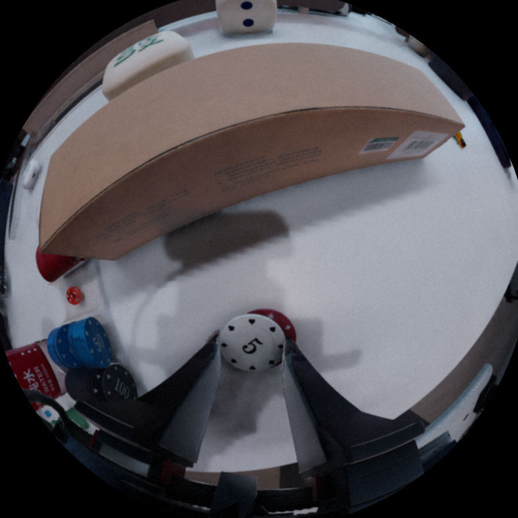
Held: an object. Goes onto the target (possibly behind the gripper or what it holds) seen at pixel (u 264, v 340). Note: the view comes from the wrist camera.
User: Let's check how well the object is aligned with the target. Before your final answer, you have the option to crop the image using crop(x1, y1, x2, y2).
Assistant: crop(190, 280, 340, 430)
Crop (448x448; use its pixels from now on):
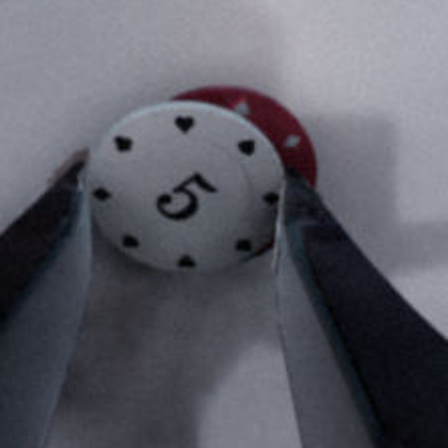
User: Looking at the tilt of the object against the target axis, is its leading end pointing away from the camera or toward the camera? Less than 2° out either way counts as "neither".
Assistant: toward
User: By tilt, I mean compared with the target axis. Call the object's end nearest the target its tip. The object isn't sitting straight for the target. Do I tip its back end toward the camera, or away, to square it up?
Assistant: Toward
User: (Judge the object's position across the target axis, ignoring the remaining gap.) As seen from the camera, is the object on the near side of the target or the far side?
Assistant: far
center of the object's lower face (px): (185, 189)
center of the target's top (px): (221, 179)
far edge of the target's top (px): (219, 261)
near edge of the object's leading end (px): (185, 100)
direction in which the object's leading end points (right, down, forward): [0.03, -0.08, 1.00]
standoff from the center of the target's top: 3 mm
